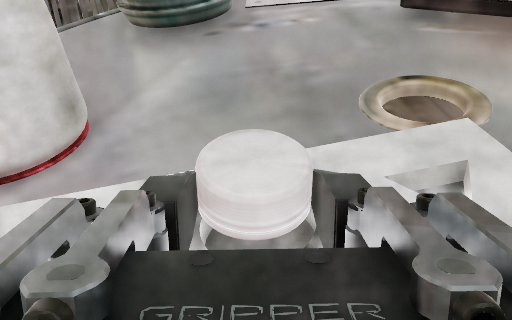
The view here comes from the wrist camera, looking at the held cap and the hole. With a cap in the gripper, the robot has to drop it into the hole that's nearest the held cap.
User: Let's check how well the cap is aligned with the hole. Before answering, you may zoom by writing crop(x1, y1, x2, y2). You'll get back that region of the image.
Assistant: crop(140, 90, 340, 290)
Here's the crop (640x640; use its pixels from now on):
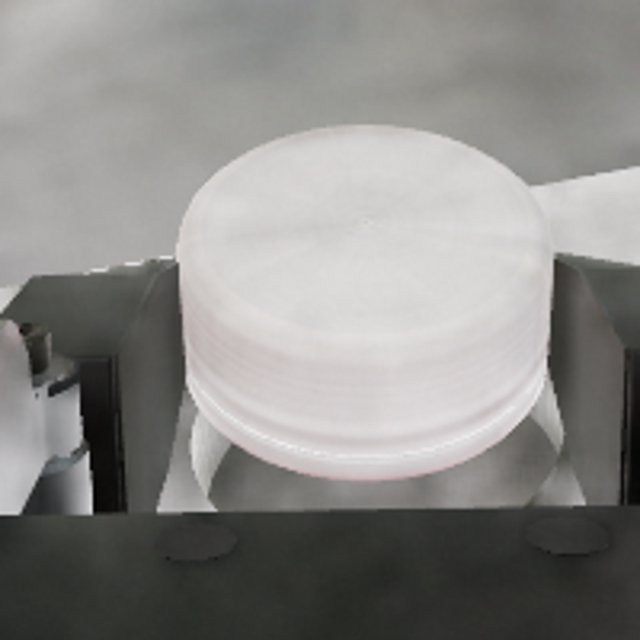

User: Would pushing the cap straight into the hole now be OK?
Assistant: Not yet. Swing the cap's top 5.2° left and 4.1° to the far side, pivoting on its leading end. Shift the cap 5.9 mm to the near side. Then slide it straight in.
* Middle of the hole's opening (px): [376, 420]
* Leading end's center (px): [365, 346]
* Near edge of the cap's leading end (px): [380, 485]
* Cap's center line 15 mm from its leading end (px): [365, 247]
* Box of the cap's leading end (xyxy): [183, 233, 547, 484]
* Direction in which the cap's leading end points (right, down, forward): [0.00, 0.78, 0.62]
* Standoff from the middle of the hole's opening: 6.5 mm
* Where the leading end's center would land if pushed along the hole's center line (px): [370, 387]
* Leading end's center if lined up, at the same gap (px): [371, 378]
